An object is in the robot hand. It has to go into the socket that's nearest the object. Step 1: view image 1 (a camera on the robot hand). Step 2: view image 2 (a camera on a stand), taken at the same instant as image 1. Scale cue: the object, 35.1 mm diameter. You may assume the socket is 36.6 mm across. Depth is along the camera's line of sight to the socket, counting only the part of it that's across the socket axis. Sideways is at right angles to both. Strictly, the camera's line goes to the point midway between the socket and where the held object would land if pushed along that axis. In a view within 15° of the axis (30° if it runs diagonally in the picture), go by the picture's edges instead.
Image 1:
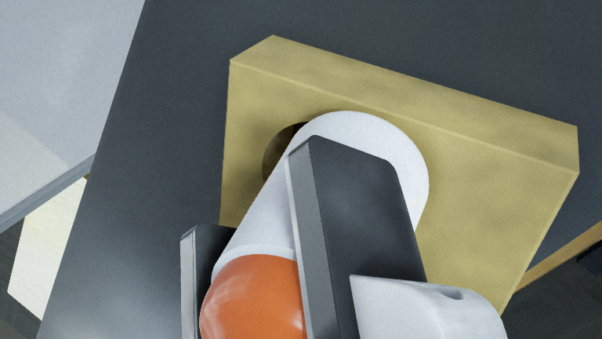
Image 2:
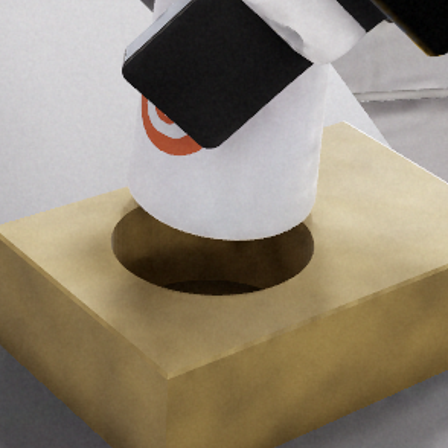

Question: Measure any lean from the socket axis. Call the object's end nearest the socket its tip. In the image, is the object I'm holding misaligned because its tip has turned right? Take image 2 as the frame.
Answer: No

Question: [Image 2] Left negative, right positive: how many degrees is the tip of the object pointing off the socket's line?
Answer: -5°

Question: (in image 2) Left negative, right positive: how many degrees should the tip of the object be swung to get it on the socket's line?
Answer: 5°

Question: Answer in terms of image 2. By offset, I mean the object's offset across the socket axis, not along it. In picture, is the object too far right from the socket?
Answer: Yes

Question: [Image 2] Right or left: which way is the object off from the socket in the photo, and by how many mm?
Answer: Right, 1.0 mm

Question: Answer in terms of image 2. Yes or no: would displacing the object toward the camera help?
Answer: Yes

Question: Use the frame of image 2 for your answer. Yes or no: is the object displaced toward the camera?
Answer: No

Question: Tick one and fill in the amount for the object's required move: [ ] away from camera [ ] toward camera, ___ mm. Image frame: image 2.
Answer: Toward camera, 12.4 mm
